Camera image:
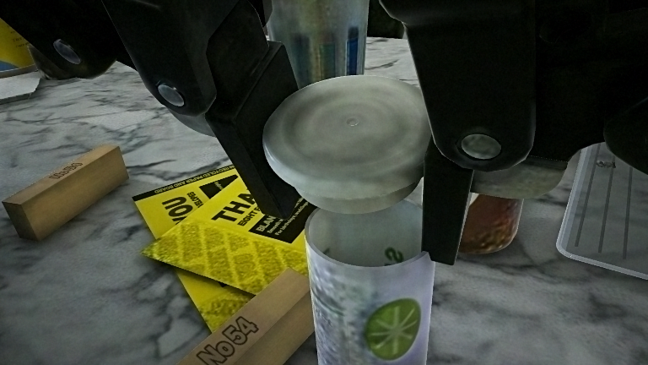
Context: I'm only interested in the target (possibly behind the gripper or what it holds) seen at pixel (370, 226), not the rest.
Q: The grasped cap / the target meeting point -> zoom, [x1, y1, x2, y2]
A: [190, 70, 470, 350]
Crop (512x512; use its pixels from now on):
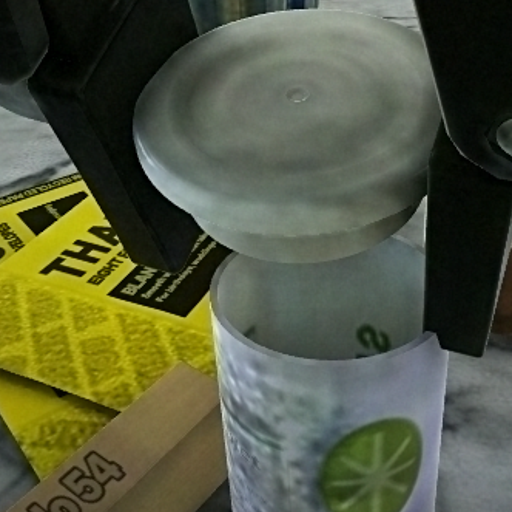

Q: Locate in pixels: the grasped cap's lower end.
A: (303, 172)

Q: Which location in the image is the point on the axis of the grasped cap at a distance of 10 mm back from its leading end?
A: (298, 101)

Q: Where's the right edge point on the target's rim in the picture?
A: (445, 284)

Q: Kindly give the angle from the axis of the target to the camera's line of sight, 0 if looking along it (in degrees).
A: 54.4°

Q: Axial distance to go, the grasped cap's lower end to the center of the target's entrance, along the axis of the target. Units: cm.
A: 1.59 cm

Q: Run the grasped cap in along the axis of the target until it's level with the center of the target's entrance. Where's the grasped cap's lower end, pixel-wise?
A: (306, 287)

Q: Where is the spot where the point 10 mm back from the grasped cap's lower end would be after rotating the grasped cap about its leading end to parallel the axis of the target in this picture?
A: (301, 89)

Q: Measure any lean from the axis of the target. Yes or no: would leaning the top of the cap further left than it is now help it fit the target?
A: no

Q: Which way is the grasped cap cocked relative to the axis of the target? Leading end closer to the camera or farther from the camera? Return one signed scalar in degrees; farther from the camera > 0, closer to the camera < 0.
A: 14.6

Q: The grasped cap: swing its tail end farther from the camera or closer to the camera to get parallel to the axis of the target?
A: farther
